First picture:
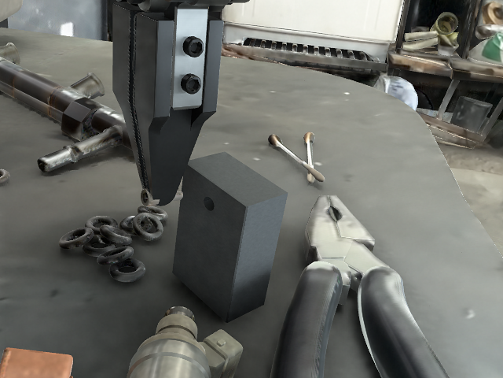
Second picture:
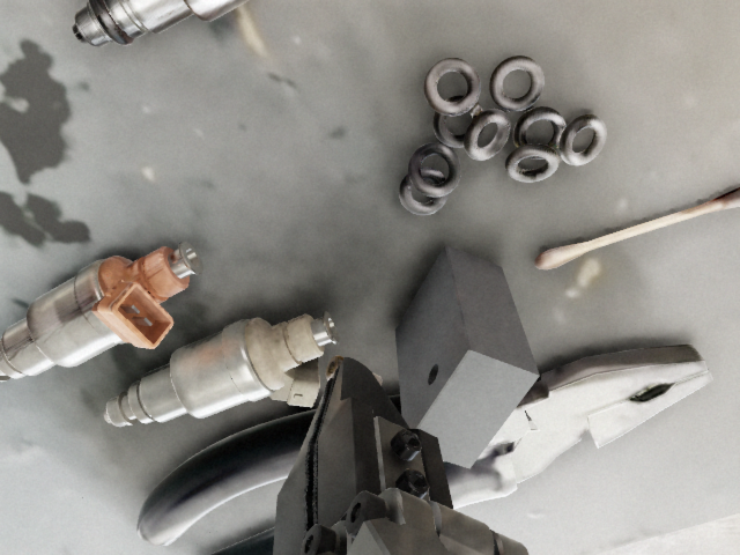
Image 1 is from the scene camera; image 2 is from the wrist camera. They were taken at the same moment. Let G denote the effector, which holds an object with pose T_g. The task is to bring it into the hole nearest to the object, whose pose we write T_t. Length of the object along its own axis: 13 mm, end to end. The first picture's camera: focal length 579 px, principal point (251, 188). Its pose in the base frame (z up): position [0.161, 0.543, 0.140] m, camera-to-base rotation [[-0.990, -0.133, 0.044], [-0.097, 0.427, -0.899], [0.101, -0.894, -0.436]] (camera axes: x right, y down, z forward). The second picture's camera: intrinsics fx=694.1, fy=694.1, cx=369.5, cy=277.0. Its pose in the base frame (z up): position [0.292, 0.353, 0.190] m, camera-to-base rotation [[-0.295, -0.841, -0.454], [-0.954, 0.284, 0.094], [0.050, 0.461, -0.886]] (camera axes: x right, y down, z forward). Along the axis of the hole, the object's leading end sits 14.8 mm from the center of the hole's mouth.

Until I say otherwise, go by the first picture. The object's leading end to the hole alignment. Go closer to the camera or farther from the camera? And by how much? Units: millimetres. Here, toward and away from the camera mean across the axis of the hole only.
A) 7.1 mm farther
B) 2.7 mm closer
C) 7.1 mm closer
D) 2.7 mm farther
A

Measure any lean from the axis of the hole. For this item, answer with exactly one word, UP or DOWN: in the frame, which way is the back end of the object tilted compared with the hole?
UP

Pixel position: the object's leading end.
(181, 194)

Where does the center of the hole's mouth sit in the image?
(208, 203)

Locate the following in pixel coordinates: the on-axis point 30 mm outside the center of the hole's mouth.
(136, 226)

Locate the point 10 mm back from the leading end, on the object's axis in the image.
(154, 196)

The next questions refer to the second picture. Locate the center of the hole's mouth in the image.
(433, 374)

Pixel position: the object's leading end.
(379, 384)

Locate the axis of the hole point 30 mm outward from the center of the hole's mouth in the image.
(325, 336)

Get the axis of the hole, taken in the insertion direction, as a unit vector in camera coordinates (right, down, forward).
[0.91, 0.35, 0.23]

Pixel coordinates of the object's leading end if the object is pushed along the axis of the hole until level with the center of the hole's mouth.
(433, 403)

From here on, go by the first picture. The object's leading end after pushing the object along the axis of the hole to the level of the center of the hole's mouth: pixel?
(215, 184)

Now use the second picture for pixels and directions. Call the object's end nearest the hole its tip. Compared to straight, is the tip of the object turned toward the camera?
No

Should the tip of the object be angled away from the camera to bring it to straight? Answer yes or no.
no
